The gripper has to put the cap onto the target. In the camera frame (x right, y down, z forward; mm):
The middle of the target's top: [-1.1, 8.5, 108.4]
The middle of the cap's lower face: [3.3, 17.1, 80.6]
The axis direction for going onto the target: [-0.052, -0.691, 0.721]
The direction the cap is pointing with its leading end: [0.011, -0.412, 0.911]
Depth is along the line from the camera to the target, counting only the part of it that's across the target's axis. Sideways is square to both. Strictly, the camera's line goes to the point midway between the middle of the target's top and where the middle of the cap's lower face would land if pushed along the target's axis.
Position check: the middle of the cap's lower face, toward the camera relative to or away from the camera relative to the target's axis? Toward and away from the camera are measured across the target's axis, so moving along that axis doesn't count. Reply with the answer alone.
Toward
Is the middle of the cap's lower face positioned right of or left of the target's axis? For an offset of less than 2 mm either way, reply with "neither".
Right
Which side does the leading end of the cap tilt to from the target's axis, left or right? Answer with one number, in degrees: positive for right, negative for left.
2
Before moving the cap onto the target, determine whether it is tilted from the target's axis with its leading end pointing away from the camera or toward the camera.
Away
